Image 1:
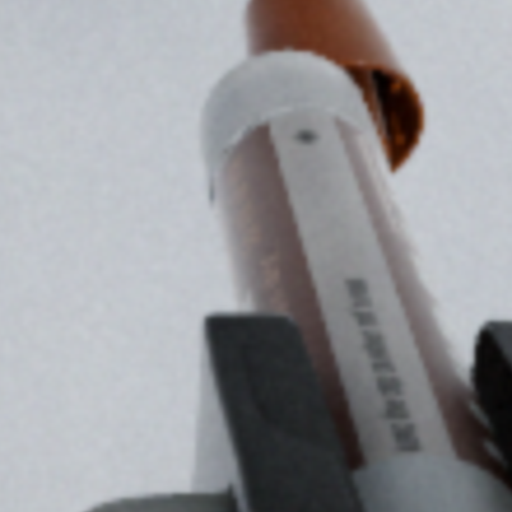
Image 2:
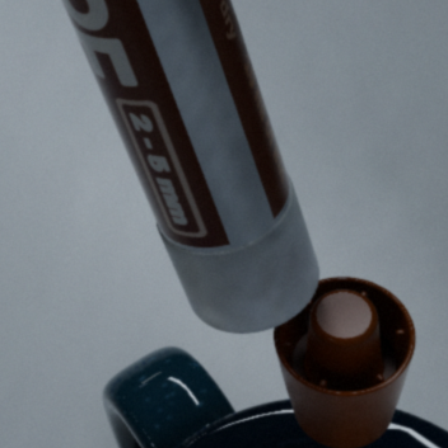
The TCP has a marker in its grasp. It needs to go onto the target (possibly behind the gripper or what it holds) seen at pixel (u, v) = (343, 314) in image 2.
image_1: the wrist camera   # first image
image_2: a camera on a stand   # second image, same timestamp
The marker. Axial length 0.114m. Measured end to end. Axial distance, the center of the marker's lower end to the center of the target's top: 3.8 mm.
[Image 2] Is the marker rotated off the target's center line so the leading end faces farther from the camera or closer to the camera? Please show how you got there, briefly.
Leading end at (253, 283)
30 mm back along its center line: (193, 124)
If it were straight, that would be at (239, 155)
The difference has a component of 39.0 px farther from the camera
At about 6.73 px/mm, that's 39.0 / 6.73 = 5.8 mm
Its rear end leans asin(5.8 / 30) = 11° that way, so its leading end points closer to the camera
Answer: closer

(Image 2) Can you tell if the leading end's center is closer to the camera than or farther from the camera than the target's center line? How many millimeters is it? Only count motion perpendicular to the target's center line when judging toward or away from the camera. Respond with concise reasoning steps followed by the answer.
Image 2: leading end at (253, 283), target at (343, 314)
Image 1: leading end at (282, 128), target at (351, 161)
Let g be the gap along the axis, d the offset away from image 2's camera, and s the offset to the right in image 2
s ≈ -11.6 mm
In image 2 it looks 4.0 mm out along the axis: 0.48 g + 0.87 d + 0.06 s = 4.0
In image 1 it looks -5.6 mm out along the axis: 0.64 g - 0.54 d + 0.55 s = -5.6
Solving: g = 3.9 mm, d = 3.2 mm
Answer: farther, 3.2 mm

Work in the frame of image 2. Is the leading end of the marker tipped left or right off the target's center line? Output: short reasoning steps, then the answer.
Leading end at (253, 283)
30 mm back along its center line: (193, 124)
If it were straight, that would be at (239, 155)
The difference has a component of 46.1 px left
At about 8.57 px/mm, that's 46.1 / 8.57 = 5.4 mm
Its rear end leans asin(5.4 / 30) = 10° that way, so its leading end points right
Answer: right
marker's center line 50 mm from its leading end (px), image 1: (350, 352)
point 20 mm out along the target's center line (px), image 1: (391, 281)
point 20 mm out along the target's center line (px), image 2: (344, 235)
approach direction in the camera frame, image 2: [0.25, 0.53, 0.81]
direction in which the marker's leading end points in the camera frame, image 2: [0.40, 0.67, 0.63]
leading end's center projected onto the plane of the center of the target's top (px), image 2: (254, 297)
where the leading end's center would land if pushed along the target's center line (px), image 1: (276, 107)
